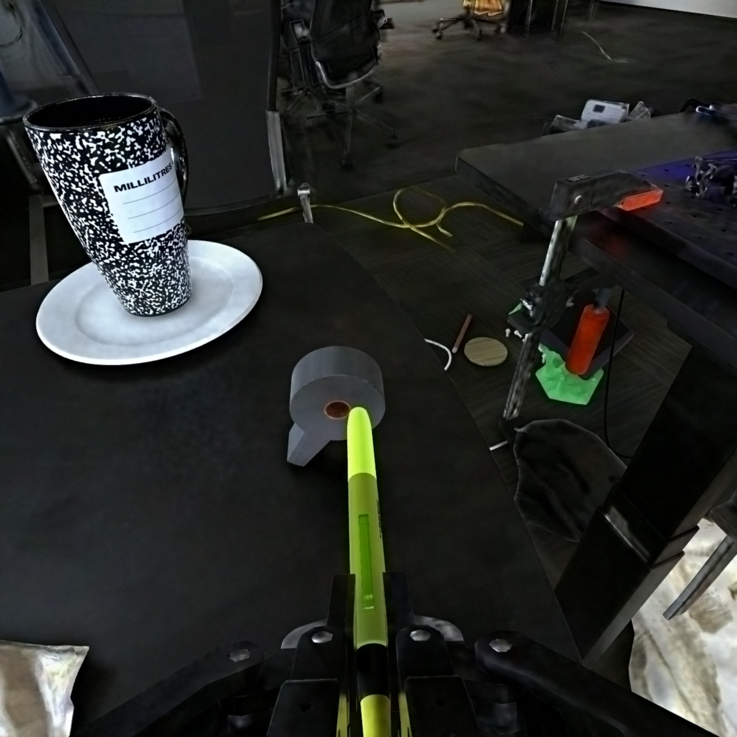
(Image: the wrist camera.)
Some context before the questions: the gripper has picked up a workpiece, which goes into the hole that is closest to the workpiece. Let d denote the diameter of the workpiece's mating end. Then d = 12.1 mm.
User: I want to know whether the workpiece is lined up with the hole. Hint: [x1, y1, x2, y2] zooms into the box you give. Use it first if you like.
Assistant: [270, 330, 450, 510]
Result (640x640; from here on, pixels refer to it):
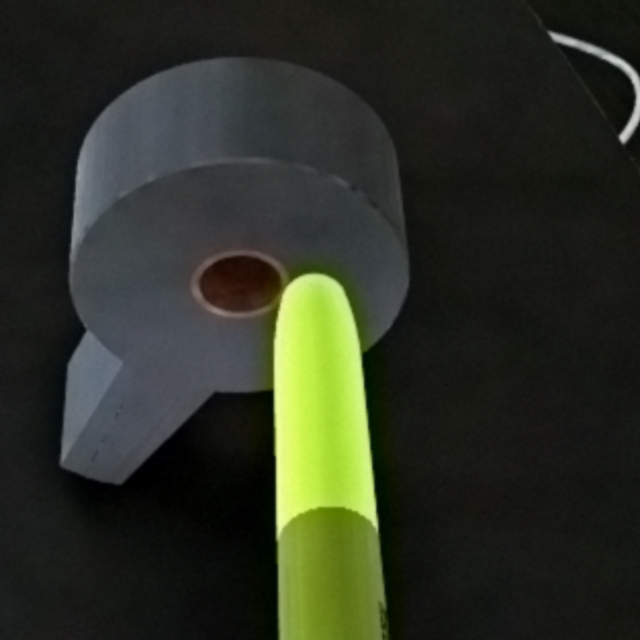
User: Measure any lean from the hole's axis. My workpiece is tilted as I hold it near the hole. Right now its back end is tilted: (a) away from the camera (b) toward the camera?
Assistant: b
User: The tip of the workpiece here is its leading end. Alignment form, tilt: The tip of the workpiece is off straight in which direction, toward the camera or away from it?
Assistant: The tip is off straight by 11° away from the camera.
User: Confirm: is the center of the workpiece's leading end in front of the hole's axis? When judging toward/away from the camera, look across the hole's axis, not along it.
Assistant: yes
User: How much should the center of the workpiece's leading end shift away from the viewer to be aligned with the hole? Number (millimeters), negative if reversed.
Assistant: +16.0
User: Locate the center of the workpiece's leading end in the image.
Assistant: (313, 295)
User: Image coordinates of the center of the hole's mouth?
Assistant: (240, 284)
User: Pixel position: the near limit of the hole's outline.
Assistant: (238, 255)
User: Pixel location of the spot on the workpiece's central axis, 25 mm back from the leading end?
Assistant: (320, 405)
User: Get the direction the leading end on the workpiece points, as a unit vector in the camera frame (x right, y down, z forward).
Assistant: [-0.05, -0.52, 0.85]
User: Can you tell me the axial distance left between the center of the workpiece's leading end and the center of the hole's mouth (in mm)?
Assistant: 17.8
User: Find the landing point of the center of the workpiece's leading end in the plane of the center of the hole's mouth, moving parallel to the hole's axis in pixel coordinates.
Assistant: (308, 209)
